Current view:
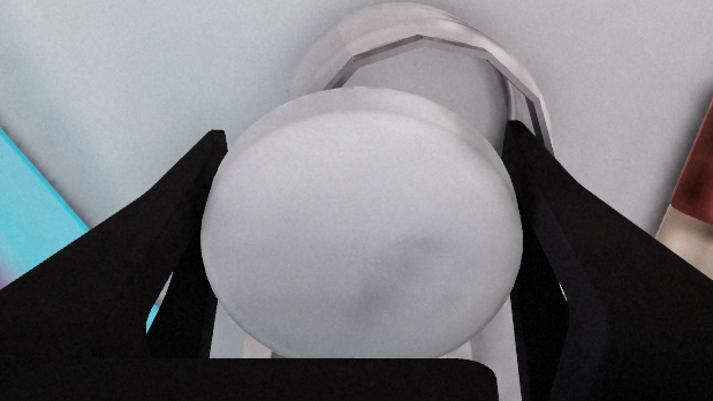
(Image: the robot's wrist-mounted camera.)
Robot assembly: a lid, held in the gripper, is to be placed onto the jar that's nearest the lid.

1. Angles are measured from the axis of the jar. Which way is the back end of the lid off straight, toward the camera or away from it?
Away from the camera, by 12°.
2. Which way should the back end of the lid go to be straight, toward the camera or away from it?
Toward the camera, by 12°.
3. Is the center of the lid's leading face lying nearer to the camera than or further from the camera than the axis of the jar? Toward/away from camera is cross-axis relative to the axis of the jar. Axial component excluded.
Further
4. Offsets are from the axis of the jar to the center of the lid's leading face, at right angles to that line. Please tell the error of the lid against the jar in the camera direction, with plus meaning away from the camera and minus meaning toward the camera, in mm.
+3.1 mm
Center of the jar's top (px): [427, 171]
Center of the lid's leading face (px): [364, 225]
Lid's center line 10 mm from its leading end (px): [362, 256]
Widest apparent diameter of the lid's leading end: 309 px
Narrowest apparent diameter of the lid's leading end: 253 px
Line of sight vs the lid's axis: 35°
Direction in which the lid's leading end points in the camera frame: [-0.03, -0.53, 0.85]
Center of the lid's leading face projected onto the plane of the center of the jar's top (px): [360, 211]
